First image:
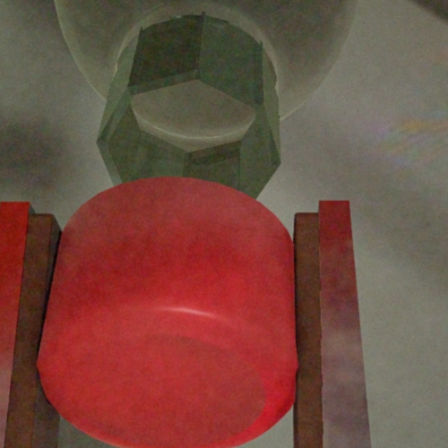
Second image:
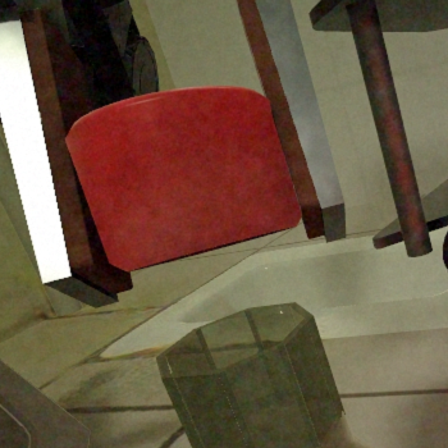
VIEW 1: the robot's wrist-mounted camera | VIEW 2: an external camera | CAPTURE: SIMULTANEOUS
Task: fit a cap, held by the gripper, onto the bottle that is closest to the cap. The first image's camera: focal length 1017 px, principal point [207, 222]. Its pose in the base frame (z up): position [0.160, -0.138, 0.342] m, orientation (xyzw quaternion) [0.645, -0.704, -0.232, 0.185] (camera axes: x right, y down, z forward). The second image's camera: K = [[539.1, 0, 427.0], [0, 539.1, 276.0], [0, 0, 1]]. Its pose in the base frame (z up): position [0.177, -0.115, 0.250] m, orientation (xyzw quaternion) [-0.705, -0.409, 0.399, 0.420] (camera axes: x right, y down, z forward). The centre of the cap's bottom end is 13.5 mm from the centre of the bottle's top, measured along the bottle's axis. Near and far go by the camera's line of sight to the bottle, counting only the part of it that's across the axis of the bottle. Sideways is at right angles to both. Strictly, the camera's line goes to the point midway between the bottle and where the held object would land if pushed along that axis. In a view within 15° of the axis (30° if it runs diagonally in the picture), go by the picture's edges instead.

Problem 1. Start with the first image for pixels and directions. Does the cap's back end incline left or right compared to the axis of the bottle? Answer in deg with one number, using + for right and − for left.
+1
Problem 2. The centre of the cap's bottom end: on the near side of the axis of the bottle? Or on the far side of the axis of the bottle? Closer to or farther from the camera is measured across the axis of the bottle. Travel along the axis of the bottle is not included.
far side
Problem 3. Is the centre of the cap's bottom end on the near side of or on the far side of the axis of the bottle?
far side
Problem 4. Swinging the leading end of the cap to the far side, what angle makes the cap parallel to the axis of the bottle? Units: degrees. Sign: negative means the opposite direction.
+12
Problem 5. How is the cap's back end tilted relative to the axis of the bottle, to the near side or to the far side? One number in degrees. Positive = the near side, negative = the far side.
-12
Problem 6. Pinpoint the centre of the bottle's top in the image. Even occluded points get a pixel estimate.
[188, 152]
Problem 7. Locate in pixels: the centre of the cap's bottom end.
[178, 251]
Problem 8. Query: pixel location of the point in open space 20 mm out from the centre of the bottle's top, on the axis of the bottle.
[179, 234]
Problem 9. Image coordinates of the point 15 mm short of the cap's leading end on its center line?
[171, 341]
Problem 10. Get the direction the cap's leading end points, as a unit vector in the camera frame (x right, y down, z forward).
[0.04, -0.72, 0.69]
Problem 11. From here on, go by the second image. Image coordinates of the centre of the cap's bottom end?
[216, 248]
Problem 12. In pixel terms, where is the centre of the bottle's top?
[235, 336]
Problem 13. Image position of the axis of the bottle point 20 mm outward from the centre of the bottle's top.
[191, 220]
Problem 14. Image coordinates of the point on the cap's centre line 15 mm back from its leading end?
[187, 160]
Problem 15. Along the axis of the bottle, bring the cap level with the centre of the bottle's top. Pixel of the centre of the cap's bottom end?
[242, 319]
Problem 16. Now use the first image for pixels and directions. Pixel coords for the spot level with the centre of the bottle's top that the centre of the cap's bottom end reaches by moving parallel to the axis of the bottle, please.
[184, 196]
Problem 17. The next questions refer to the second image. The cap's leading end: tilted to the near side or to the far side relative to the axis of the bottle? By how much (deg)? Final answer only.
11 deg to the near side
